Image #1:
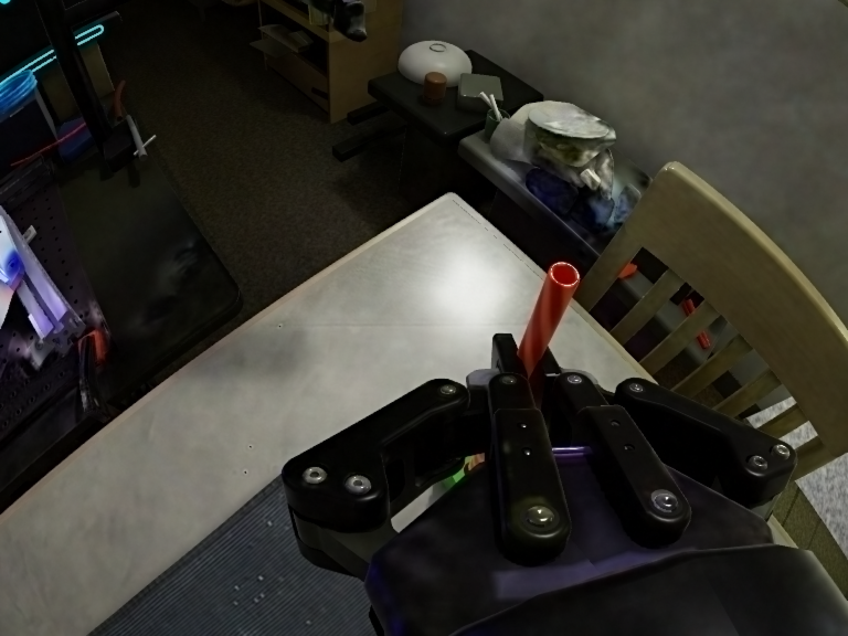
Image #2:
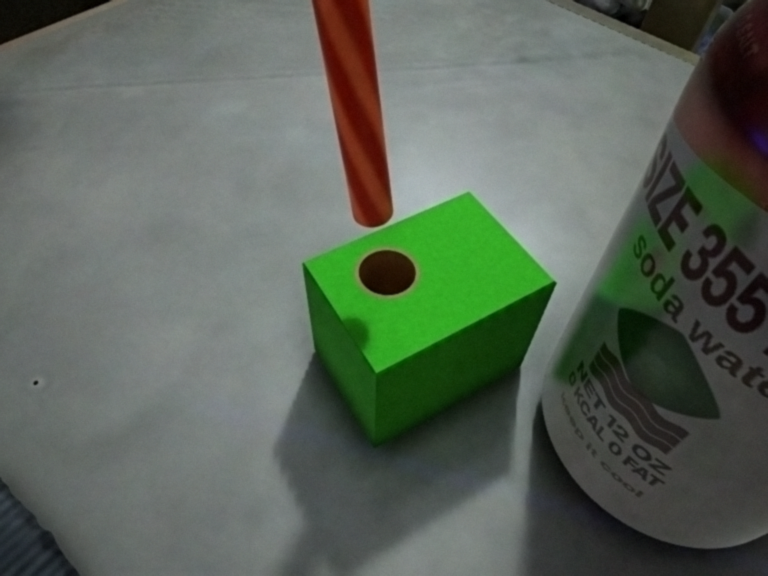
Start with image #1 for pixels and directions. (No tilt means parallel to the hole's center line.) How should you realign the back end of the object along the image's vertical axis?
Tilt it down
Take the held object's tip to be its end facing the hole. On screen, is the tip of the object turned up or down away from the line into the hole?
down
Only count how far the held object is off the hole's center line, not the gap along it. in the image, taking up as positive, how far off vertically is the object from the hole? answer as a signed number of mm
-1 mm
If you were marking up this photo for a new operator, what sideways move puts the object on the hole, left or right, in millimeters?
Right, 4 mm
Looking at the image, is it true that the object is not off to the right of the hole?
Yes
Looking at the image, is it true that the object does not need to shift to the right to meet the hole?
No
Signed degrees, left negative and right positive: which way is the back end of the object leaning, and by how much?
-7°
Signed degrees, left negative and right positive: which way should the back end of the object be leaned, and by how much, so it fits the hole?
+7°
